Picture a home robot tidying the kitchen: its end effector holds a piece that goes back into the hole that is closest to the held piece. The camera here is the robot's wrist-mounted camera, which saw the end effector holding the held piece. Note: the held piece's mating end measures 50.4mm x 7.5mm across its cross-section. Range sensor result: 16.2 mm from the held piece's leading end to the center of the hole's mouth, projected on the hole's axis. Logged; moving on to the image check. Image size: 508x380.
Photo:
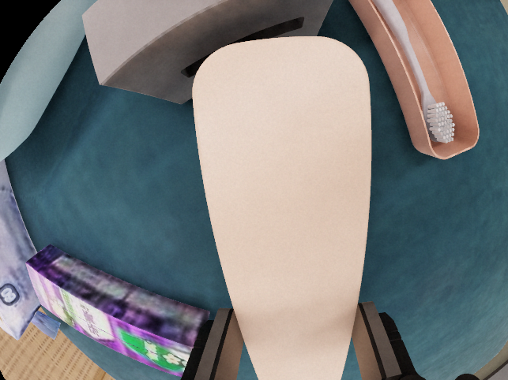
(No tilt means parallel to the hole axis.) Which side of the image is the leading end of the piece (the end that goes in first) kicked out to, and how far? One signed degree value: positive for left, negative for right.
-20°

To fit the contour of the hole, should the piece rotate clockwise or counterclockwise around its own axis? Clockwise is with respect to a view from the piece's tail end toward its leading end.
Clockwise

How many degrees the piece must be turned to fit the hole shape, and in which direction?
4° clockwise

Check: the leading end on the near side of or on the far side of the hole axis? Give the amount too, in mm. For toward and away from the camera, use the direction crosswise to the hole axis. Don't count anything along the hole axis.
25 mm to the near side

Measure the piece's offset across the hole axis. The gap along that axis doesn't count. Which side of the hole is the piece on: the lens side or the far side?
the lens side
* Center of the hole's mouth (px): (242, 44)
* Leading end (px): (275, 41)
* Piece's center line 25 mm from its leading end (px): (282, 120)
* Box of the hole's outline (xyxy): [178, 15, 305, 78]
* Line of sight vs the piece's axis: 66°
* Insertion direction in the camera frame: [-0.41, -0.83, -0.38]
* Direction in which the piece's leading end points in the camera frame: [-0.07, -0.91, -0.41]
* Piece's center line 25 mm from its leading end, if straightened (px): (312, 113)
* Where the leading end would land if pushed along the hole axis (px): (254, 4)
